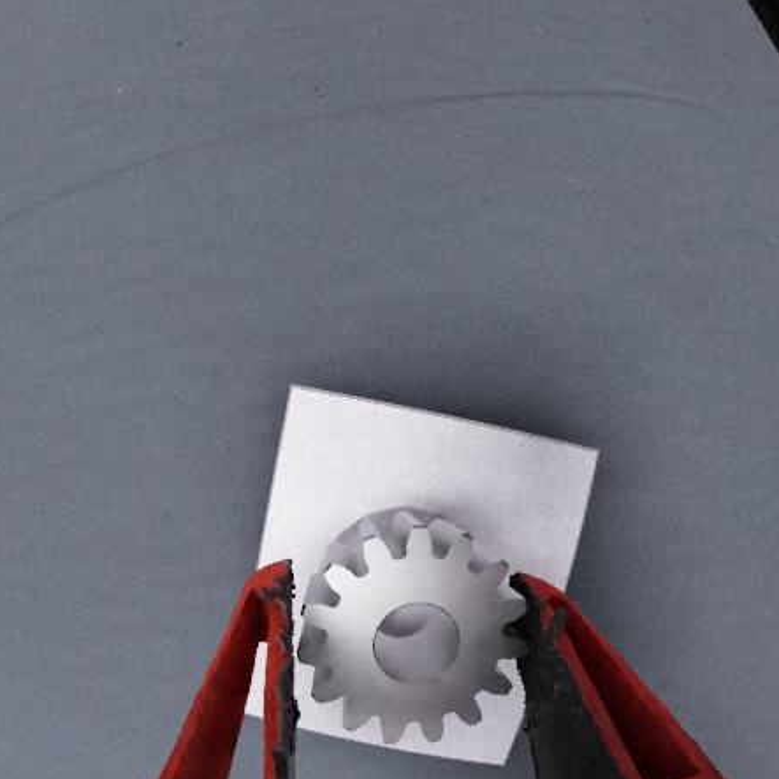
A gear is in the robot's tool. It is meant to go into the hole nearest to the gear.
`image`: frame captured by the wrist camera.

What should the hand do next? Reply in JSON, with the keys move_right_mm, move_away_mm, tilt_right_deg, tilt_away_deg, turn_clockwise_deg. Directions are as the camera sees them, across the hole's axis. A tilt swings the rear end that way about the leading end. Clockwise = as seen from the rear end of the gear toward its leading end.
{"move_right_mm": 0.9, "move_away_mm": 2.2, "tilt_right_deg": -6, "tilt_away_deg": 2, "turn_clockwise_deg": 0}
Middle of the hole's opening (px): (404, 594)
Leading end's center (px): (400, 605)
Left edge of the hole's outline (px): (316, 596)
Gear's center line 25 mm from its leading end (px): (416, 643)
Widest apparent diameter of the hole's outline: 175 px
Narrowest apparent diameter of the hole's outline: 166 px
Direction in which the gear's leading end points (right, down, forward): [0.02, -0.02, 1.00]
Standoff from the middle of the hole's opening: 16.1 mm
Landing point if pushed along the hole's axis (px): (400, 586)
